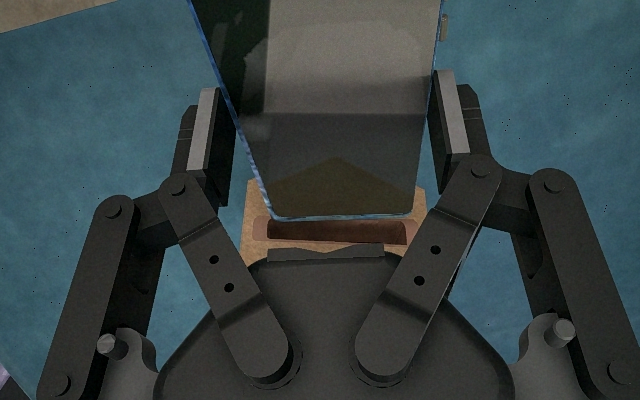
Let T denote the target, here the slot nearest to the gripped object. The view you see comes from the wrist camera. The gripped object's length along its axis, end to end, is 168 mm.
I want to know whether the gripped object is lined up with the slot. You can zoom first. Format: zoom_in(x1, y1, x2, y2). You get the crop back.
zoom_in(190, 0, 530, 340)
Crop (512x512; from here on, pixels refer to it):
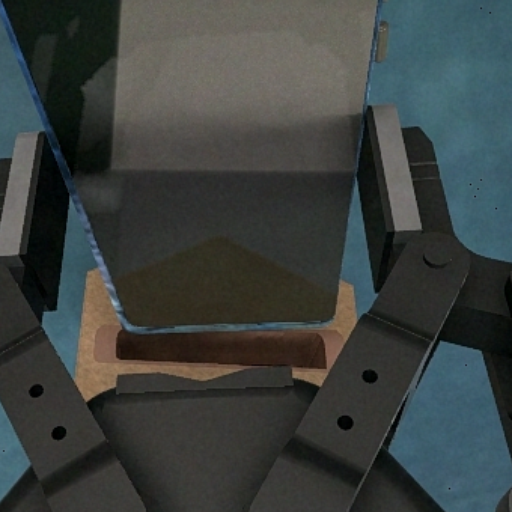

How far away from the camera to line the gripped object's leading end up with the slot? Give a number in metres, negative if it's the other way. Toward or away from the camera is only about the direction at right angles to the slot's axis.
0.0006

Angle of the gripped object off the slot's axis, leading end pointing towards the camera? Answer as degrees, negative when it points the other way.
-2

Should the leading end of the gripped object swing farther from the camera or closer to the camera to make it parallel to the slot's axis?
Closer

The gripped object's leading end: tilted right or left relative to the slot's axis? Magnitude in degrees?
9° right
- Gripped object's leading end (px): (226, 321)
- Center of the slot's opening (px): (221, 346)
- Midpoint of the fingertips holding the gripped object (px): (206, 143)
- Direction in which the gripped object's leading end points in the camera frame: [0.10, 0.52, 0.85]
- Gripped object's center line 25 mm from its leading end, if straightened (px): (235, 281)
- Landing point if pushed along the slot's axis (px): (221, 347)
